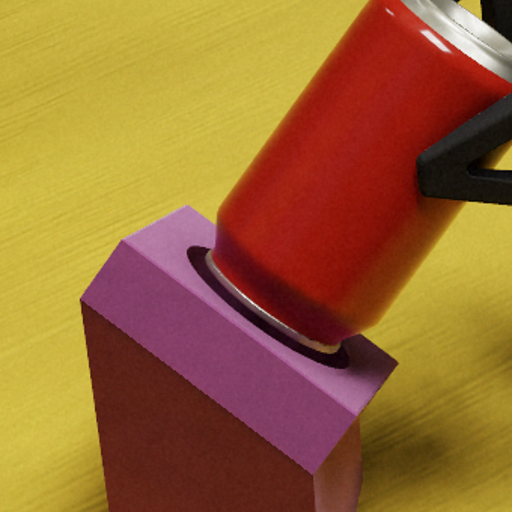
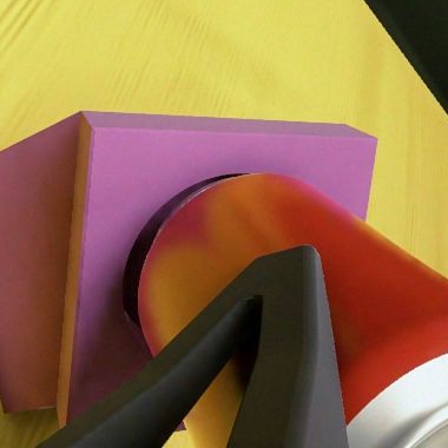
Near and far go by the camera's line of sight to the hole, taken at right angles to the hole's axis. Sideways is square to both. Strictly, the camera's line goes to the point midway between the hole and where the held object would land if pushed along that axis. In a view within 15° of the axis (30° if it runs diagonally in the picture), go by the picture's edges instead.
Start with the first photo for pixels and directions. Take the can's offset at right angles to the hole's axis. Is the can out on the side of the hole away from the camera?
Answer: No
